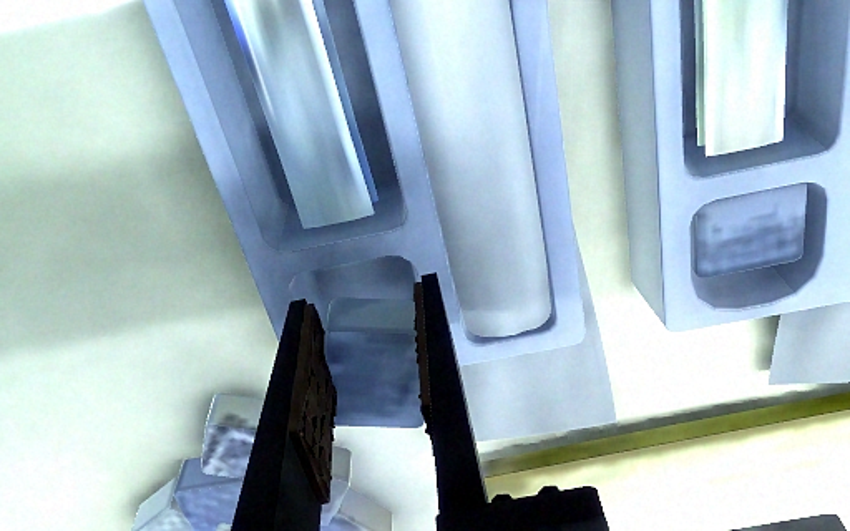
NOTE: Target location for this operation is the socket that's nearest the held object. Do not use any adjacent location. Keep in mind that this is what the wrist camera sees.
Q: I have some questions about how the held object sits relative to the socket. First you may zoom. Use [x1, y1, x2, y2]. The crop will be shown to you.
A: [210, 190, 510, 490]
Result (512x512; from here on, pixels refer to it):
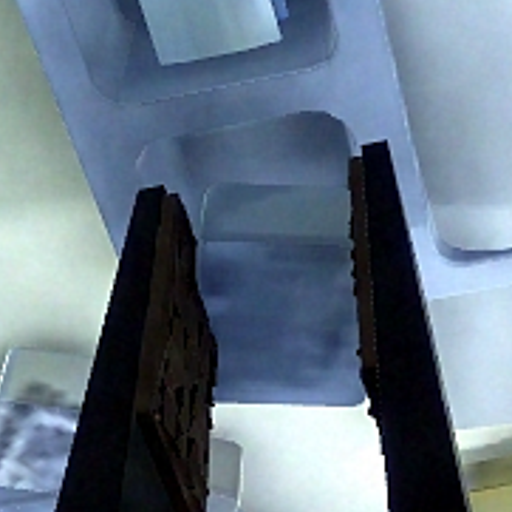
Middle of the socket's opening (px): (260, 212)
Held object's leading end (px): (289, 262)
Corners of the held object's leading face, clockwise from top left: (205, 176), (378, 184), (365, 341), (205, 336)
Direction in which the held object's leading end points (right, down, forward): [-0.03, -0.49, 0.87]
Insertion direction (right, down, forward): [-0.04, -0.54, 0.84]
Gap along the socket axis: 13.7 mm
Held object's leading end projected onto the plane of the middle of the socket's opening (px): (289, 212)
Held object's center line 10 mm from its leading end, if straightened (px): (288, 302)
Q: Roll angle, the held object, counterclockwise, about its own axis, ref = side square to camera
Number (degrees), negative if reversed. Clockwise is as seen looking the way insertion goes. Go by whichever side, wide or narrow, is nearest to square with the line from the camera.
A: 0
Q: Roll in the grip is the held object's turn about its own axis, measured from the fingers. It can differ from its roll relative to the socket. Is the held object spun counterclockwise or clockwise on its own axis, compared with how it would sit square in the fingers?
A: Clockwise
